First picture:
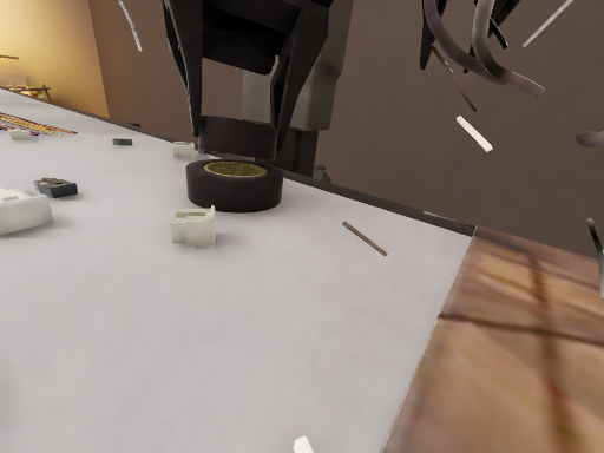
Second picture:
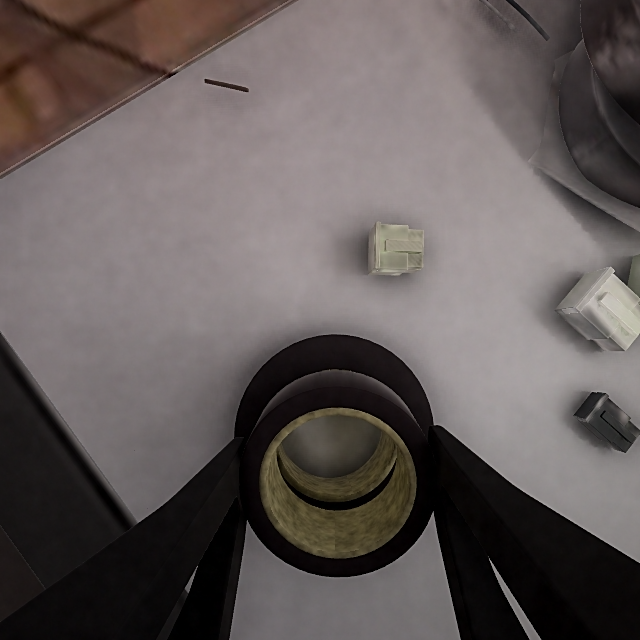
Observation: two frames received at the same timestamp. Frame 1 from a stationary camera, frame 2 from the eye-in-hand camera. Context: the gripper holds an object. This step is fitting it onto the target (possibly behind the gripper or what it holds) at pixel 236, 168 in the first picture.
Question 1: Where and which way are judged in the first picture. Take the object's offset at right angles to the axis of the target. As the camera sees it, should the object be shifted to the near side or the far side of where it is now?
the near side
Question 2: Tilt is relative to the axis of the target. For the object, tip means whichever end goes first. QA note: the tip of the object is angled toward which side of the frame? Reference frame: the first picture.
Left
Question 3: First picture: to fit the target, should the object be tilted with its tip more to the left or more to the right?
right
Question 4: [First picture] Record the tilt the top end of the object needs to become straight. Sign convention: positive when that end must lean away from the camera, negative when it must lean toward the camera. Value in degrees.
-10°
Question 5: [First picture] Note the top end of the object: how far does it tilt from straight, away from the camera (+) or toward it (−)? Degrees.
10°
